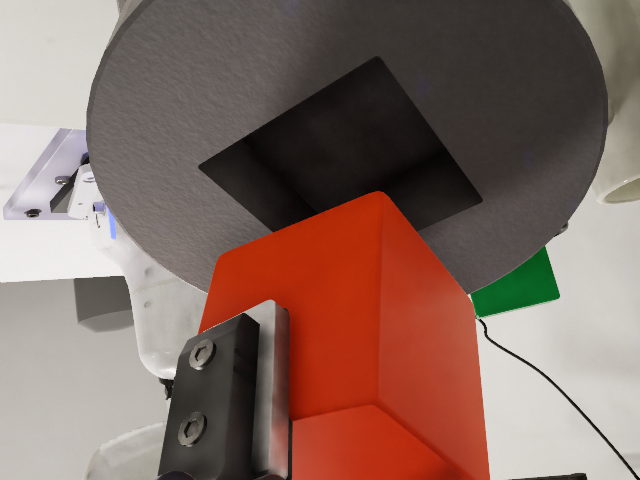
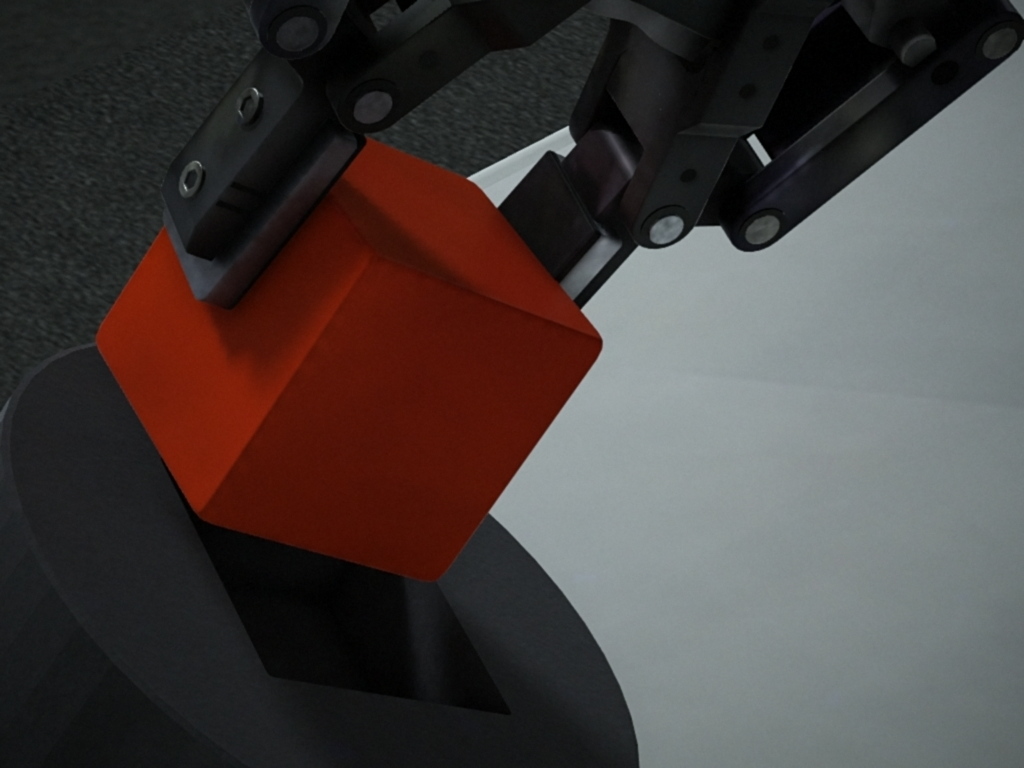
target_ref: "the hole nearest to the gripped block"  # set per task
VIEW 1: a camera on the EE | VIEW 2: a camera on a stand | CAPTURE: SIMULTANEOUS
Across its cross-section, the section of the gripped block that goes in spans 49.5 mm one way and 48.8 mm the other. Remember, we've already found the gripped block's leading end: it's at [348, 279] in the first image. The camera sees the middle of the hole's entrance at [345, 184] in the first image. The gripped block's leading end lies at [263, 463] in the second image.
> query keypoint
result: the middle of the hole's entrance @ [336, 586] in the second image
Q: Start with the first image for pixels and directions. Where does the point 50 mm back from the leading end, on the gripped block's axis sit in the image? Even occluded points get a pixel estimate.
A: [335, 472]

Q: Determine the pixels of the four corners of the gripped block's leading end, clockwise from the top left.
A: [216, 254], [381, 185], [475, 302], [324, 345]

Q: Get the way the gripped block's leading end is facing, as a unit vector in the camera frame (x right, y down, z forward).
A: [0.08, -0.76, 0.65]

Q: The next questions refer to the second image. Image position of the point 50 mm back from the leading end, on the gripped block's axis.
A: [430, 217]

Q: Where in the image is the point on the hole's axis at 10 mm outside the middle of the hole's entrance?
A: [368, 542]

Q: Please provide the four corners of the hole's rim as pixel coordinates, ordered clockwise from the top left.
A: [158, 455], [394, 507], [513, 715], [268, 676]

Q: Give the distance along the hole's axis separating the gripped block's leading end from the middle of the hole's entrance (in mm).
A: 13 mm

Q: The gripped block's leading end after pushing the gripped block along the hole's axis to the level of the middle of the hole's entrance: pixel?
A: [223, 519]

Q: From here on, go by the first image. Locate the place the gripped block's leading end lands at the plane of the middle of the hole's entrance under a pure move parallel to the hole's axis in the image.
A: [346, 242]

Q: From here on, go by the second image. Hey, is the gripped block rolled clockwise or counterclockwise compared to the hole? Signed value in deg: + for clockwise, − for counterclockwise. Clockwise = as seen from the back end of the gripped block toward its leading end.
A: 1

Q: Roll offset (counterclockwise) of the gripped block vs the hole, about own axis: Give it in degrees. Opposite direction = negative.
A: -1

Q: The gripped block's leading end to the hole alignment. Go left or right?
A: right

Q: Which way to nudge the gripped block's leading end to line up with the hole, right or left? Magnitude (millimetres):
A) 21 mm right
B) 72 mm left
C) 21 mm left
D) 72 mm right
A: A

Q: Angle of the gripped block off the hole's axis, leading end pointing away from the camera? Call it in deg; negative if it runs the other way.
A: -5

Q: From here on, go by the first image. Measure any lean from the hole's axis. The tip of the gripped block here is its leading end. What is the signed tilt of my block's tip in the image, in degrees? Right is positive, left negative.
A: 5°

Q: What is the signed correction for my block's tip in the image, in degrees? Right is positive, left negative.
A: -5°
